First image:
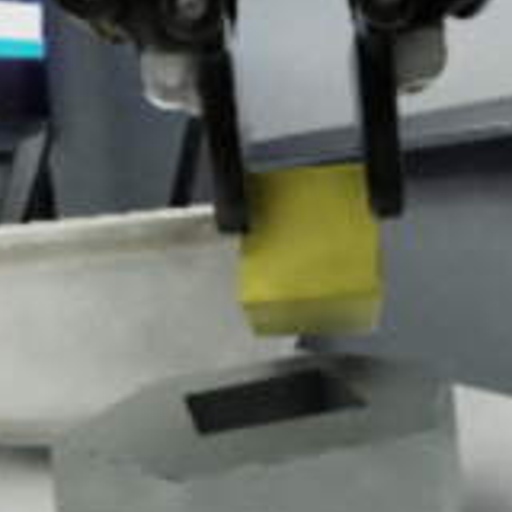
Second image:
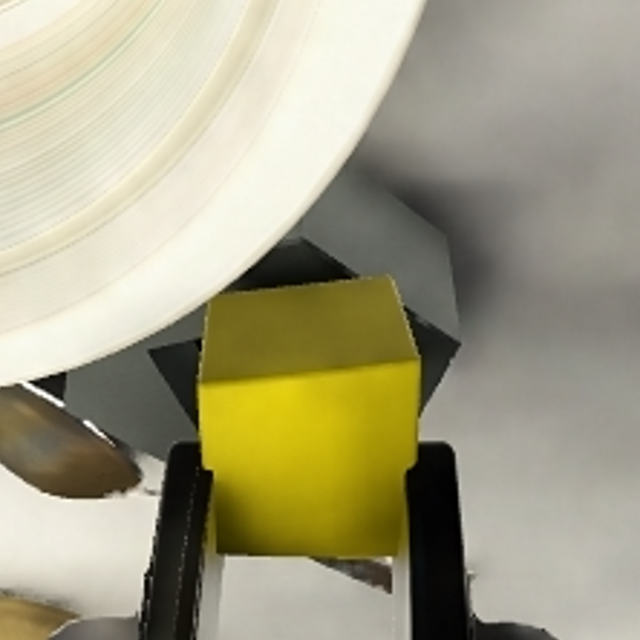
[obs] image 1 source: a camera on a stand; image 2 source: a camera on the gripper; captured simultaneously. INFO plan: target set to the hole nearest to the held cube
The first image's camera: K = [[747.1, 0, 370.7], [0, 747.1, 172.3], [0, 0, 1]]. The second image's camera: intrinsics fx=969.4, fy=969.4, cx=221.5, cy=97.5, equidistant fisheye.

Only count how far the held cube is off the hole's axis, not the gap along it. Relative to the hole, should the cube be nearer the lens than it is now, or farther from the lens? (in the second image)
Farther

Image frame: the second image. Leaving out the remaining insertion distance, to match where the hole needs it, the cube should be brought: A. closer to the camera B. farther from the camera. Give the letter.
B

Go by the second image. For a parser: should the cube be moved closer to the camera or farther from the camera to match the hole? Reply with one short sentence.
It should be moved farther from the camera.

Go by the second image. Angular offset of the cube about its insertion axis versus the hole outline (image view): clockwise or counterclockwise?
clockwise

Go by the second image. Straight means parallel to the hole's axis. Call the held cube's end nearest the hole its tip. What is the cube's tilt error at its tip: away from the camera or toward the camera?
The tip is off by 25° away from the camera.

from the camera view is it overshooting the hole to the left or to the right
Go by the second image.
to the right

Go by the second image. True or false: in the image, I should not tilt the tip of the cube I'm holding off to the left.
True
